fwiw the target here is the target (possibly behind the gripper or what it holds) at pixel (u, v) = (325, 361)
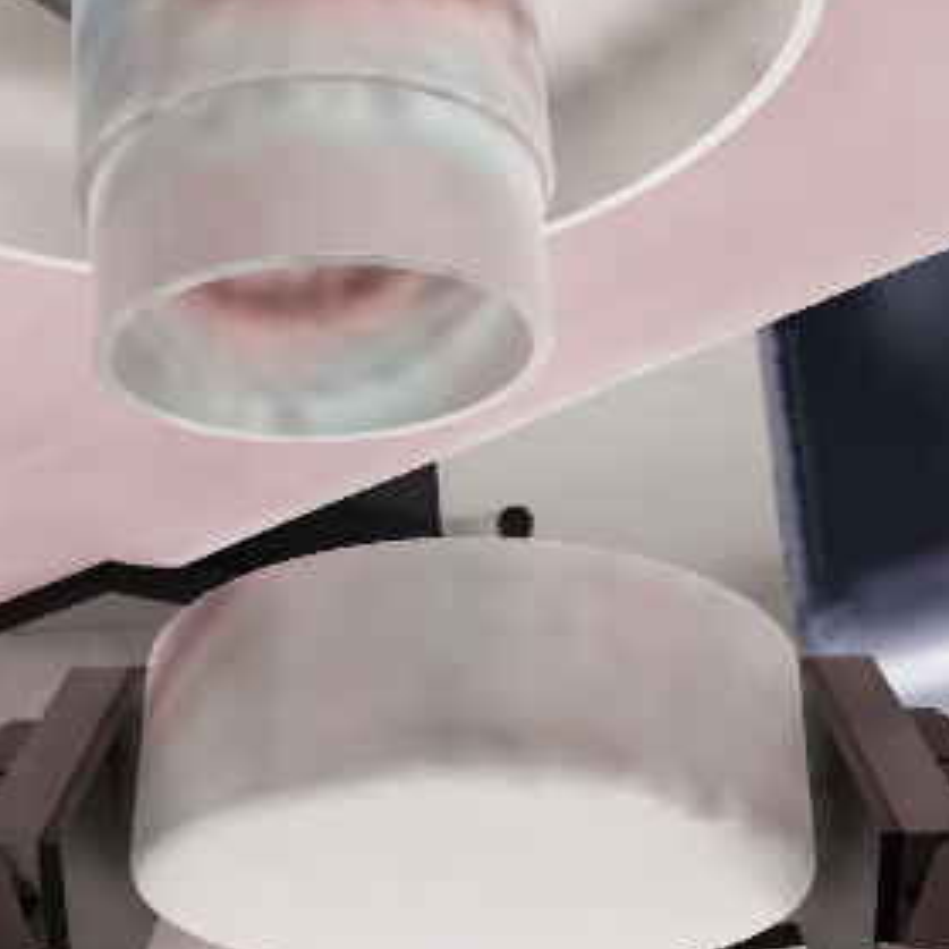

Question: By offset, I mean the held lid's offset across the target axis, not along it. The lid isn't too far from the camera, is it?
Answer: No, it isn't.
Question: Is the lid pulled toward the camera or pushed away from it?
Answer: pulled
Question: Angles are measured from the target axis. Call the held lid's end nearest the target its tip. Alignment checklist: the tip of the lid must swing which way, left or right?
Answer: left
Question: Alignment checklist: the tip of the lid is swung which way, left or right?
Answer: right
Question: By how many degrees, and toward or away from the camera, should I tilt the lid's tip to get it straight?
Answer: 11 degrees, toward the camera.
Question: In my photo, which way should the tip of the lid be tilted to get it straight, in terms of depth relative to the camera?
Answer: Toward the camera
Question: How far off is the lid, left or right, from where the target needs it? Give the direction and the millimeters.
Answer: 11.8 mm right
